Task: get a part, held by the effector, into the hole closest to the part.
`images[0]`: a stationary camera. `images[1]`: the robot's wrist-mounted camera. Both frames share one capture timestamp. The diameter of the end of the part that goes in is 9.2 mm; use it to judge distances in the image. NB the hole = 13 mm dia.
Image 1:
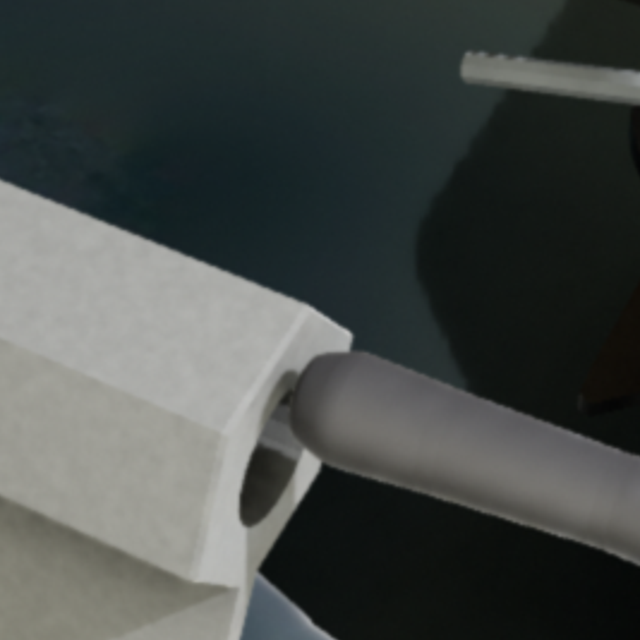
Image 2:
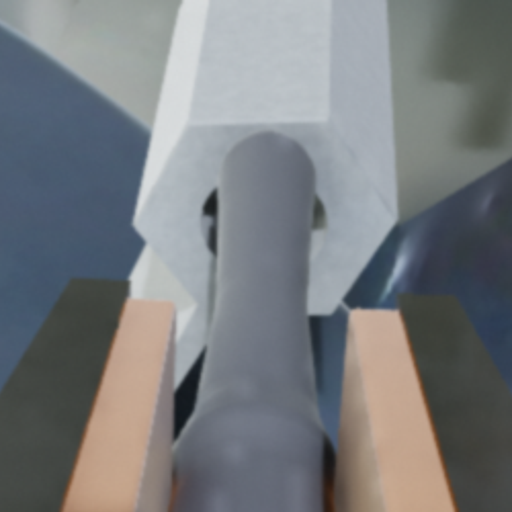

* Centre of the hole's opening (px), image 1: (277,454)
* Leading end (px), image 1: (297,391)
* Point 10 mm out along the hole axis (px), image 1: (386,501)
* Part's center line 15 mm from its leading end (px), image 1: (471,452)
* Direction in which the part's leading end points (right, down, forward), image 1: [-0.89, -0.32, 0.32]
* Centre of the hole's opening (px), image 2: (263,225)
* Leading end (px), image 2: (268,158)
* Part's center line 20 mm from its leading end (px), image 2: (263,264)
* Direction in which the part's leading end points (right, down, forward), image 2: [0.04, -0.62, 0.78]
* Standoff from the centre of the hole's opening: 2 mm
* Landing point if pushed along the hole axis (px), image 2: (268,149)
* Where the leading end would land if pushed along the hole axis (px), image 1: (278,384)
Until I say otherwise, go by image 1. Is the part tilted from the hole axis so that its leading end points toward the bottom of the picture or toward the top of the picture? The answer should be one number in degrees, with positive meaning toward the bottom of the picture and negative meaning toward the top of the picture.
3.5
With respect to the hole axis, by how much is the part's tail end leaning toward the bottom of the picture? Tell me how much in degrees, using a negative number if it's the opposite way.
-3.5
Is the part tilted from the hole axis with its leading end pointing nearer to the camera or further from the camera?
Further
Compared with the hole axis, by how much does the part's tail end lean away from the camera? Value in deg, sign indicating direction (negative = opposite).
-3.0
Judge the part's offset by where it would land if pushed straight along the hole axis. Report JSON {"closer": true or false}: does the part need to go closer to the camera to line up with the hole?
{"closer": false}
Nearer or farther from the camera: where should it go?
farther
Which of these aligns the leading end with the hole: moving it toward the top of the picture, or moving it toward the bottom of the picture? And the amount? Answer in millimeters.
5 mm down
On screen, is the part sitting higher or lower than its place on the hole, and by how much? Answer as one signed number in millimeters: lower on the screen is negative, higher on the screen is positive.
+5 mm
